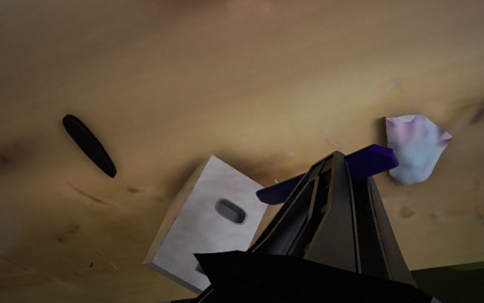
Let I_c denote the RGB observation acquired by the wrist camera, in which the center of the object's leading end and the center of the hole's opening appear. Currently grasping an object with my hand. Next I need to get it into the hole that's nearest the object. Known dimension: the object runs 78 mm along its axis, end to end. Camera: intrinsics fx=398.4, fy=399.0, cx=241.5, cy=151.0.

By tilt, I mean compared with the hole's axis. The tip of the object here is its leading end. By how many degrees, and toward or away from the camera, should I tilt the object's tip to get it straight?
4 degrees, away from the camera.
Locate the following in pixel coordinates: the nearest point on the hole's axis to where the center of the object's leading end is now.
(257, 200)
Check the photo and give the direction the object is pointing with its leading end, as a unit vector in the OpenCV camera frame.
[-0.44, 0.27, 0.85]
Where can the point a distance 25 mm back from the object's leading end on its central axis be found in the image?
(292, 188)
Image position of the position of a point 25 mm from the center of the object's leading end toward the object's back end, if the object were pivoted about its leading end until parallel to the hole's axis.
(288, 188)
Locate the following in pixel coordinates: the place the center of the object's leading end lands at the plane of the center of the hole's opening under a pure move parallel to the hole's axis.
(236, 210)
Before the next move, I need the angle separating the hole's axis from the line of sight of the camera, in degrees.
22
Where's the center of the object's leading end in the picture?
(262, 199)
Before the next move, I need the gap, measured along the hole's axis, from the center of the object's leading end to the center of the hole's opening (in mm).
33.8
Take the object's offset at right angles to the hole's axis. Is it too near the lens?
No
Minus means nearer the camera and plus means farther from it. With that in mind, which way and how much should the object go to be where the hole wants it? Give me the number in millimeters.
-2.8 mm
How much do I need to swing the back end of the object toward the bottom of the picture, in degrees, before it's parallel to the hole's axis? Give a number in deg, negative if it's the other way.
-2
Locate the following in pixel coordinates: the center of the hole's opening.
(231, 211)
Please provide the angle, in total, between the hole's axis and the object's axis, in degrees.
5
